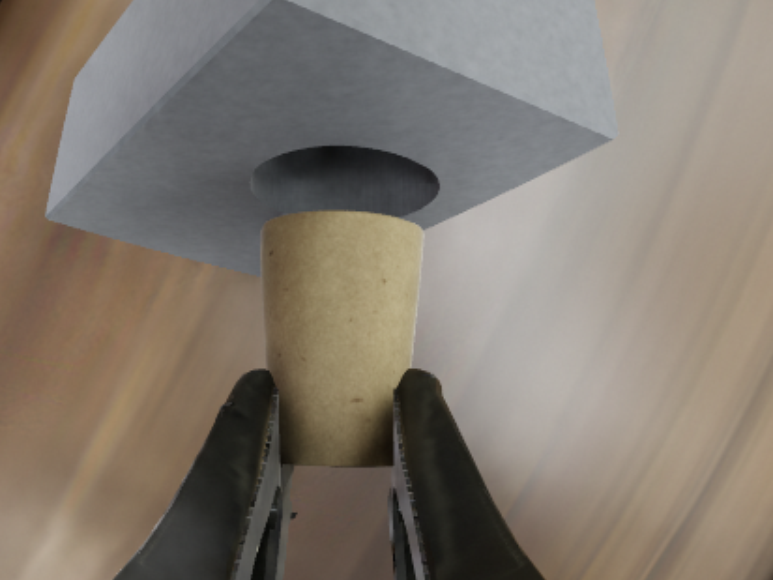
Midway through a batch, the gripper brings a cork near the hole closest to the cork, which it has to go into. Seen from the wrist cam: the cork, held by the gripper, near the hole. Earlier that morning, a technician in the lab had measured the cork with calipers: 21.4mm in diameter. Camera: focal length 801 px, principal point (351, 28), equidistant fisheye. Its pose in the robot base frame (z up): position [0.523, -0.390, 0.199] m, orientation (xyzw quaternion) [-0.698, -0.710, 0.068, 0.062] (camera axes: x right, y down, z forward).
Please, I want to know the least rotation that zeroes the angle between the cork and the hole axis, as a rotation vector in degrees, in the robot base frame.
[0, -6, 0]

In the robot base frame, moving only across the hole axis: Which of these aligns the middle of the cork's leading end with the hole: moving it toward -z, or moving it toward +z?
-z

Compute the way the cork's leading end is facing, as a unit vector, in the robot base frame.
[-0.95, 0.00, -0.32]

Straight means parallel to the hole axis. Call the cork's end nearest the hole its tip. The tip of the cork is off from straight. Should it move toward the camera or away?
away

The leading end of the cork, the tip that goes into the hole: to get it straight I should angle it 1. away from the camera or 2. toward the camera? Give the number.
1

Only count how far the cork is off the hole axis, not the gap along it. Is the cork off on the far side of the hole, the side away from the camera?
No

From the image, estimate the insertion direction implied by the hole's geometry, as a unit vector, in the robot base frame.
[-0.91, 0.00, -0.42]

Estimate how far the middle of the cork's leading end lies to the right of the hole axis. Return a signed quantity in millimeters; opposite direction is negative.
-0.2

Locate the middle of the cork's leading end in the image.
(341, 232)

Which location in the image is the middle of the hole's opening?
(344, 188)

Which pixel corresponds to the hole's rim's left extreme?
(249, 185)

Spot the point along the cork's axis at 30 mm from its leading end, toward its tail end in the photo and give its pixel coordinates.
(336, 461)

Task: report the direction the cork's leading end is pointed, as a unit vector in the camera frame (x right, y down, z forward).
[0.02, -0.87, 0.49]

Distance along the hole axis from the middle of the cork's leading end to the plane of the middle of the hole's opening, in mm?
7.7 mm

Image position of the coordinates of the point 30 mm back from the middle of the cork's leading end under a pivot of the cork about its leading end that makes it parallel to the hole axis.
(336, 461)

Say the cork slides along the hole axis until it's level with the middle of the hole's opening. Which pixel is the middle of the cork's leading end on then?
(343, 179)

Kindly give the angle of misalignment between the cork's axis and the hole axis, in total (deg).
6°
